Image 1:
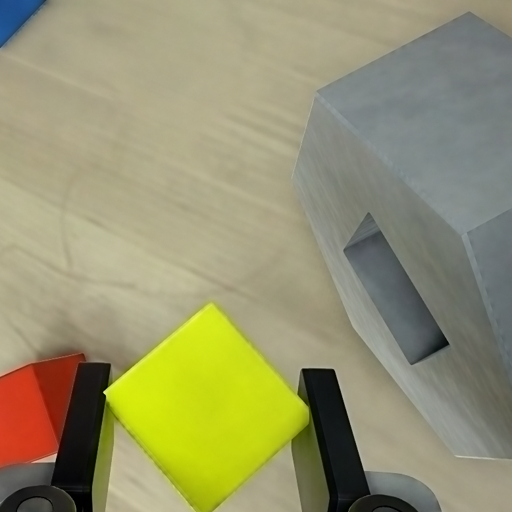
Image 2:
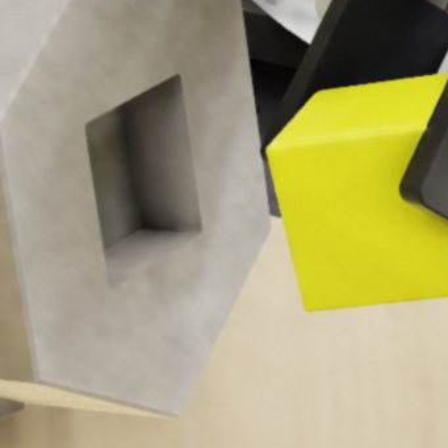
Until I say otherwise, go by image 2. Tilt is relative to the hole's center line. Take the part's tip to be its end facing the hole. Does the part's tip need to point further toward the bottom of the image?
No
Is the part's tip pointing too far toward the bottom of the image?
Yes
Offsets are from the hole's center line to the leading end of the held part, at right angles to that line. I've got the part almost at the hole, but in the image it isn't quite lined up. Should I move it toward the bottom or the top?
top
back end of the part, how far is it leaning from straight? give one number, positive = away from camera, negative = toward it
+10.2°
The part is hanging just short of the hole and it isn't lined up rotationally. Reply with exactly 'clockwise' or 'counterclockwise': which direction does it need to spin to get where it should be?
clockwise
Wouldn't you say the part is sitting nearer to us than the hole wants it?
No
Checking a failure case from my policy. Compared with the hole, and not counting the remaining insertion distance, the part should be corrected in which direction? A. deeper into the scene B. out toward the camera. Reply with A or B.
B
